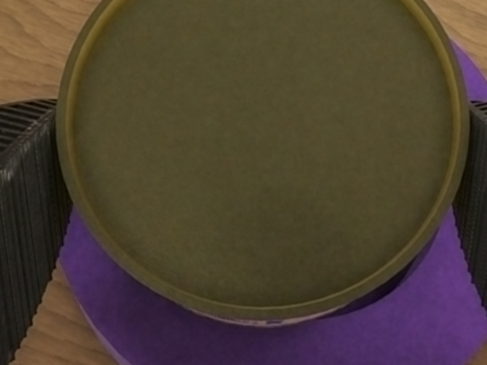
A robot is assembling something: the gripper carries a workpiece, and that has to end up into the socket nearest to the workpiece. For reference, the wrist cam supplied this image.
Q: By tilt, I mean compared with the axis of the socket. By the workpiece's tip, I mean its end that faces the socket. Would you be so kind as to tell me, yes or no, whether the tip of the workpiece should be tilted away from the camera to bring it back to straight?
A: No

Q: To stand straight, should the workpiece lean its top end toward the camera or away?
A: away

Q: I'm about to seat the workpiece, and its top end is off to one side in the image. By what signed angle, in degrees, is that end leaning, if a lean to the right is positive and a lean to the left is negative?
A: -4°

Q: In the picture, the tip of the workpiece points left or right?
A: right

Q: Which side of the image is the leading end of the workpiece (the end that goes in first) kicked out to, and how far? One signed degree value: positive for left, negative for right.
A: -4°

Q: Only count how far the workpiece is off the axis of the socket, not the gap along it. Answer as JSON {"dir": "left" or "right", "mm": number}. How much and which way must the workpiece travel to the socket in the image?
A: {"dir": "right", "mm": 7.9}

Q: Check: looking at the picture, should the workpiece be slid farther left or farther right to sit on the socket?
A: Farther right

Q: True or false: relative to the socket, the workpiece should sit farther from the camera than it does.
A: True

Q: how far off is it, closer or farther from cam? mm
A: closer, 7.9 mm
